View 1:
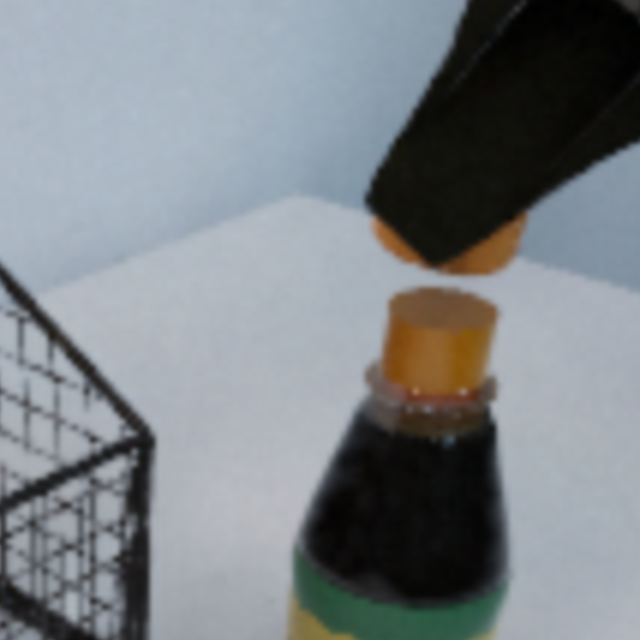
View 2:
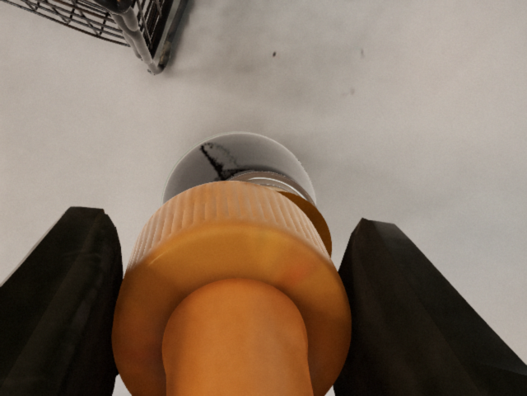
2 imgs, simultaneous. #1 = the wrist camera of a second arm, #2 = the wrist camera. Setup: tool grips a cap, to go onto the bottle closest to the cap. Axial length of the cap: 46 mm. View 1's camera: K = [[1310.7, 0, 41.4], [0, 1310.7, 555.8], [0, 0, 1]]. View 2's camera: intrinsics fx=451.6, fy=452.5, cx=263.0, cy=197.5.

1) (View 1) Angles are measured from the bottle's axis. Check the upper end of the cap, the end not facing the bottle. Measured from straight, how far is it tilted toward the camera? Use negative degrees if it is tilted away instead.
4.2°

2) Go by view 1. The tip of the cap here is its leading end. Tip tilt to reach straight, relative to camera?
4.2° toward the camera.

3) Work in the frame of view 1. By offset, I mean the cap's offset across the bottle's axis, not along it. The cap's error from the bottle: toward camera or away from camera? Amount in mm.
Toward camera, 10.9 mm.

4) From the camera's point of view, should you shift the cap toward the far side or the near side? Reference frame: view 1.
The far side

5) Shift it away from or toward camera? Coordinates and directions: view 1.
Away

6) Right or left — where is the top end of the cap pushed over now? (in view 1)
It is pushed over to the right.

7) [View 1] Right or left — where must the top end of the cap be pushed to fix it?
It must be pushed to the left.

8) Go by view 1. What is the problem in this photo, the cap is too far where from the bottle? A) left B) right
A

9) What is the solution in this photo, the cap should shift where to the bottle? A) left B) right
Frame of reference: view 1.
B
